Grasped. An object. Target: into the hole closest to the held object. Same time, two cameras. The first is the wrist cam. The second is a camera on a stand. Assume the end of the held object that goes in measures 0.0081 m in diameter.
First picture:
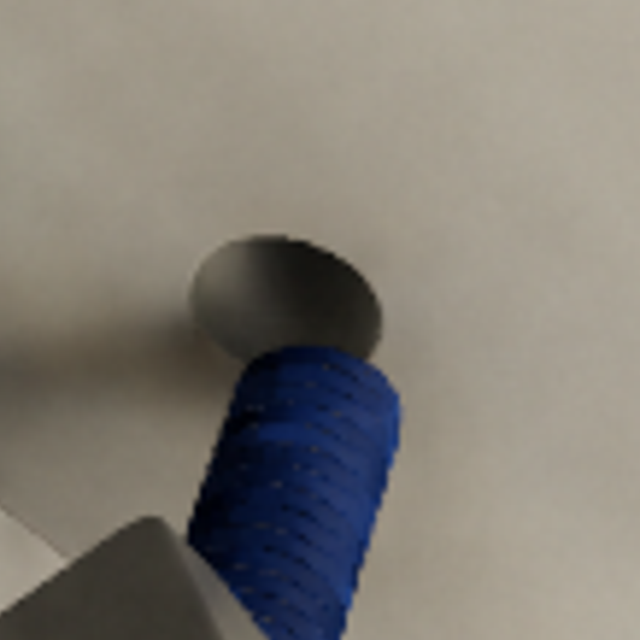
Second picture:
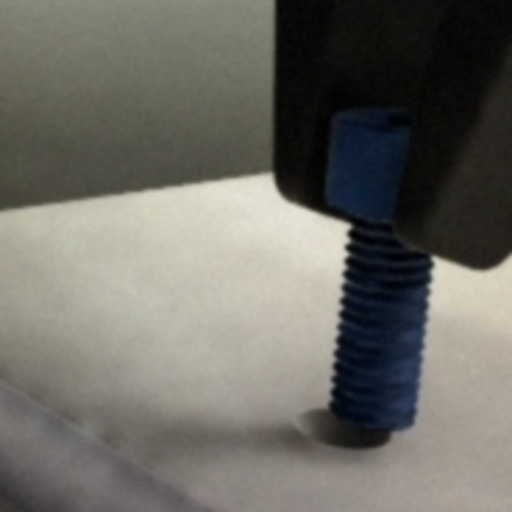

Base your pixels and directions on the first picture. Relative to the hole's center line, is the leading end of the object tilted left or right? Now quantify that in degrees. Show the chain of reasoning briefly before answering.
Leading end at x=319, y=406
10 mm back along its center line: x=271, y=558
If it were straight, that would be at x=274, y=561
The difference has a component of 4.0 px left
At about 22.18 px/mm, that's 4.0 / 22.18 = 0.2 mm
Its tail end leans asin(0.2 / 10) = 1° that way, so its leading end points right
Answer: Right, 1 degree
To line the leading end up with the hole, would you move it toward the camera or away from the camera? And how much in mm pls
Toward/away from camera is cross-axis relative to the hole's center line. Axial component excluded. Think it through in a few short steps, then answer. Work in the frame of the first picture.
The first picture: leading end at x=319, y=406, hole at x=285, y=309
The second picture: leading end at x=371, y=415, hole at x=342, y=427
Let g be the gap along the axis, d the offset away from the first picture's camera, and s the offset to the right in the first picture
s ≈ 2.8 mm
In the first picture it looks 3.8 mm out along the axis: 0.72 g + 0.7 d - 0.01 s = 3.8
In the second picture it looks 1.5 mm out along the axis: 0.92 g - 0.39 d - 0.05 s = 1.5
Solving: g = 2.9 mm, d = 2.5 mm
Answer: Toward, 2.5 mm
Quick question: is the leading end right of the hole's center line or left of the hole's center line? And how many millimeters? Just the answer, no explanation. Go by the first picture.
Right, 2.8 mm
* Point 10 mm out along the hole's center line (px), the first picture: x=238, y=461
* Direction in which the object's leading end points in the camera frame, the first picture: [0.24, -0.64, 0.73]
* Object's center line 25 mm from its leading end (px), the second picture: x=400, y=158
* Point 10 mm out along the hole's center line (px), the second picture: x=354, y=330
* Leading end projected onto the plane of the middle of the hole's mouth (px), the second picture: x=368, y=443
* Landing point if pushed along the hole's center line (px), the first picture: x=332, y=363
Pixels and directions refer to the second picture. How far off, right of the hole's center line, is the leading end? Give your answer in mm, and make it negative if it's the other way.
+2.6
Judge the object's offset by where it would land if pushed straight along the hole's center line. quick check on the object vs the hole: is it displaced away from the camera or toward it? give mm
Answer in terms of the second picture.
toward the camera, 2.8 mm
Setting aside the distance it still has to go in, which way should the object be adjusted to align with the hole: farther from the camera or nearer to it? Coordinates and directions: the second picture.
Farther
